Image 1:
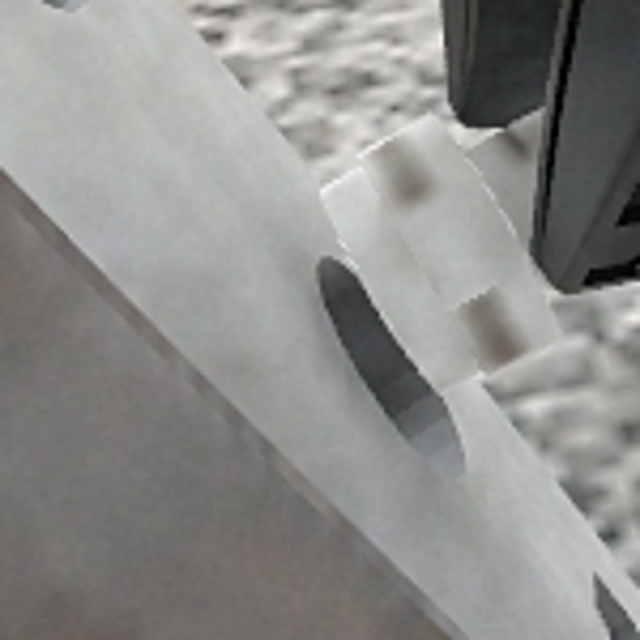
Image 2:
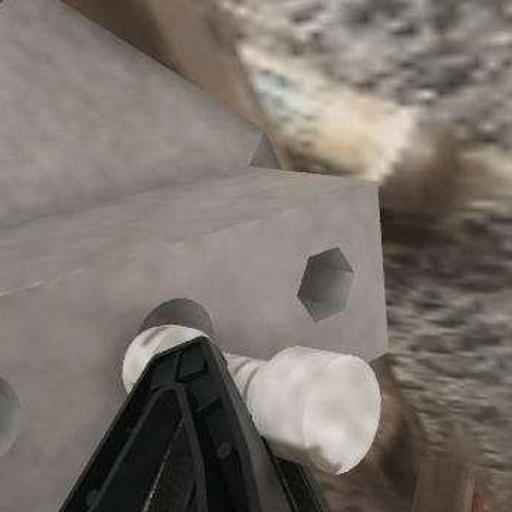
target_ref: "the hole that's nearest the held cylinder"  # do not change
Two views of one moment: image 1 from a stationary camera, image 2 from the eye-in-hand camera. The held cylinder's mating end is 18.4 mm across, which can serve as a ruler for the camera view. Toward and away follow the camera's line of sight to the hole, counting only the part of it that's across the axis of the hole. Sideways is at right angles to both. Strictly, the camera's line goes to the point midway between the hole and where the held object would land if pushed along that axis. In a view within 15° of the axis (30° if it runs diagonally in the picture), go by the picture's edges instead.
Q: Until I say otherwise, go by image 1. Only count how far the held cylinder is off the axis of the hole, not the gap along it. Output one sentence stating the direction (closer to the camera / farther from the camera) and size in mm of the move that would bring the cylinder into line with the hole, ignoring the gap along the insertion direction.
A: Move it 5.2 mm farther from the camera.

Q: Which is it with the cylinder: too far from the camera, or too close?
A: Too close to the camera, 5.2 mm.

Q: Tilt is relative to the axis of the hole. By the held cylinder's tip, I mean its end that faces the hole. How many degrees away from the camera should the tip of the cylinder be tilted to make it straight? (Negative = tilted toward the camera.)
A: 8°

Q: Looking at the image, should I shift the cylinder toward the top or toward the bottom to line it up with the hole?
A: Shift it toward the bottom of the image.

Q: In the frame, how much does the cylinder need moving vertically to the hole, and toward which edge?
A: 5.2 mm, toward the bottom edge

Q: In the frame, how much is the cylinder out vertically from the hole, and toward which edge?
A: 5.2 mm, toward the top edge

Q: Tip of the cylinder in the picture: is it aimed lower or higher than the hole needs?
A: higher

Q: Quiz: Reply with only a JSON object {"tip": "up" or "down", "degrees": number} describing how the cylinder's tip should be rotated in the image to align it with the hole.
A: {"tip": "down", "degrees": 2}

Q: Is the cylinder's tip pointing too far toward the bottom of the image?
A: No
